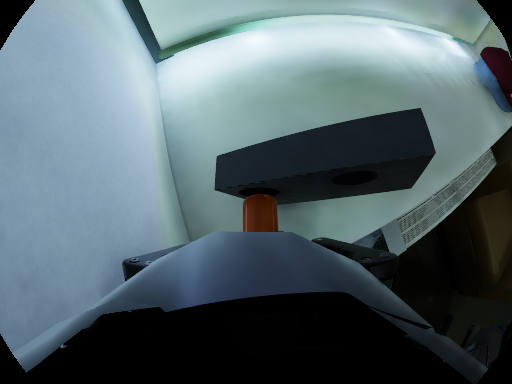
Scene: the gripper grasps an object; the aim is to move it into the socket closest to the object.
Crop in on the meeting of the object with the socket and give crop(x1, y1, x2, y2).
crop(220, 150, 320, 250)
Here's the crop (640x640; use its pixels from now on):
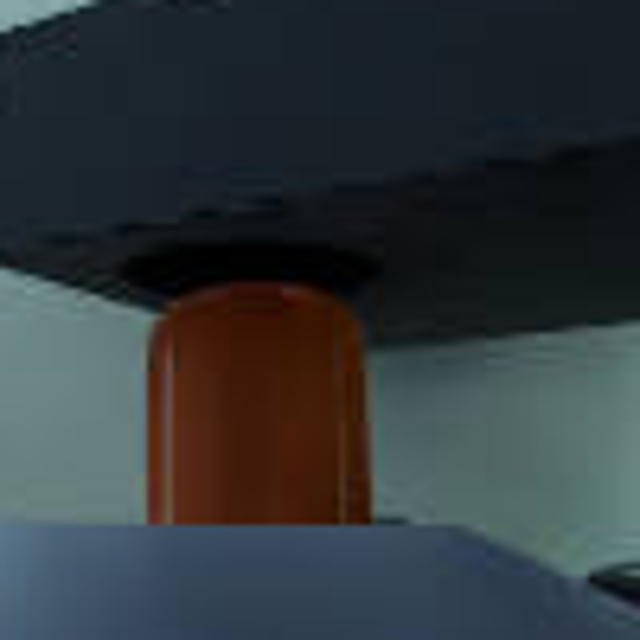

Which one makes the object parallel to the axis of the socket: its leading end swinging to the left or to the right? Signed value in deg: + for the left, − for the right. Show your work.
Leading end at (254, 315)
20 mm back along its center line: (257, 451)
If it were straight, that would be at (254, 456)
The difference has a component of 2.8 px to the right
At about 7.29 px/mm, that's 2.8 / 7.29 = 0.4 mm
Its rear end leans asin(0.4 / 20) = 1° that way, so its leading end points to the left
Answer: -1

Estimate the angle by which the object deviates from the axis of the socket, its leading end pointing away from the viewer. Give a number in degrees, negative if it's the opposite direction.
11

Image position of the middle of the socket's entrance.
(252, 273)

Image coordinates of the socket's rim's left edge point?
(120, 273)

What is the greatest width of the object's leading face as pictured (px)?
195 px

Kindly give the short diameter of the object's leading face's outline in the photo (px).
75 px

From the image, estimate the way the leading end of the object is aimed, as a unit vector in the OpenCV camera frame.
[-0.01, -0.91, 0.42]

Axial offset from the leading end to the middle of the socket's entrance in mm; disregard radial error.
3.3 mm

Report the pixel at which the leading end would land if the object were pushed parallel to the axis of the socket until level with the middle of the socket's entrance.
(254, 291)
